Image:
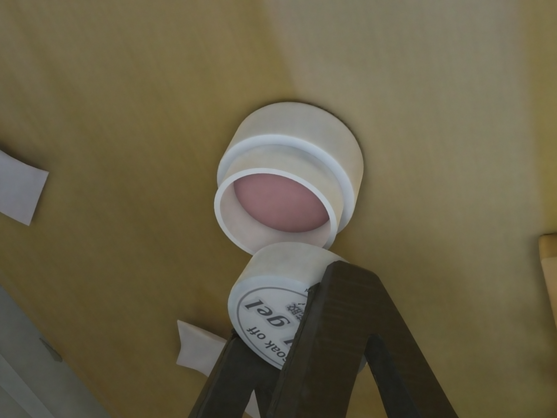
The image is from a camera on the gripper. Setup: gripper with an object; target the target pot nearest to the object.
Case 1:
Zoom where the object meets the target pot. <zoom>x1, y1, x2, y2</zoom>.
<zoom>130, 50, 440, 360</zoom>
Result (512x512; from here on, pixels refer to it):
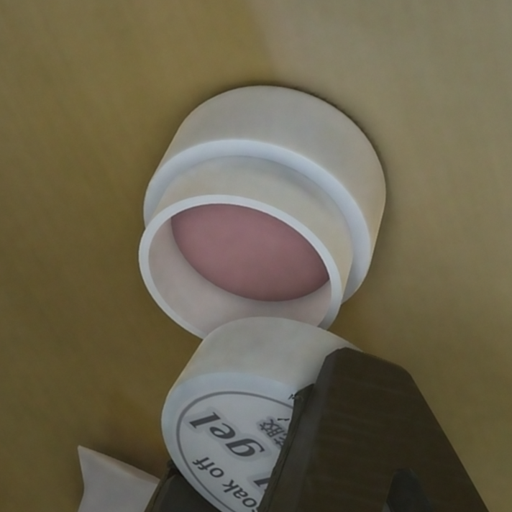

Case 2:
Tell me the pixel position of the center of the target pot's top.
x=238, y=278

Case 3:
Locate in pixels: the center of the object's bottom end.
x=302, y=408

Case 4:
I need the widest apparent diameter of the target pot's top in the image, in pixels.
210 px

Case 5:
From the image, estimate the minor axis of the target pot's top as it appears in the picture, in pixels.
149 px

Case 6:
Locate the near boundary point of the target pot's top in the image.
x=260, y=200

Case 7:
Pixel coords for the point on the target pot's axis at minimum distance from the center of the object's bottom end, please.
x=222, y=320

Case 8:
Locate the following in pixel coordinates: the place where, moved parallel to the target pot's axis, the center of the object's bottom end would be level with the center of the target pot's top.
x=314, y=365

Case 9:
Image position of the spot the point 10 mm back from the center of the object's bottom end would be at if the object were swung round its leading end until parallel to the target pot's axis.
x=286, y=465

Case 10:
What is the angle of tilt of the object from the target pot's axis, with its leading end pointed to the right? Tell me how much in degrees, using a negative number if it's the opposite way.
9

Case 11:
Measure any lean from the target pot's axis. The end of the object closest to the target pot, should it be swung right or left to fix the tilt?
It should be swung left.

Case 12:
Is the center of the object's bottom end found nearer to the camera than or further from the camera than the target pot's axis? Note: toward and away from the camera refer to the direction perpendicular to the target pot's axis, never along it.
further

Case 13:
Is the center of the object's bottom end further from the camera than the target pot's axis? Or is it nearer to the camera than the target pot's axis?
further
